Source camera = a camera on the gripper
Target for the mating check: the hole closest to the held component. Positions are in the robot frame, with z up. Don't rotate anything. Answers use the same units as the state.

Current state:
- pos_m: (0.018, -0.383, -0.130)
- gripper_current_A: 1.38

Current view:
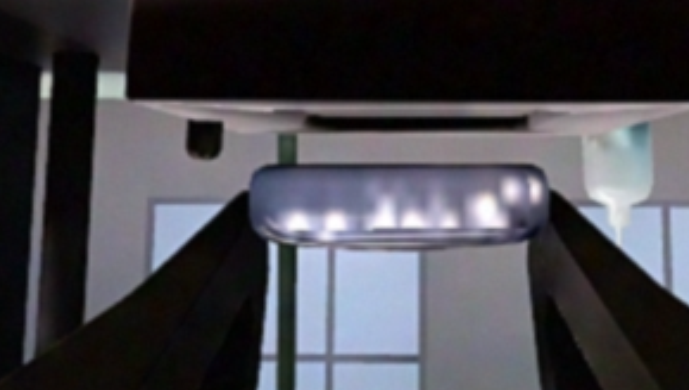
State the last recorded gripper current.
1.38 A
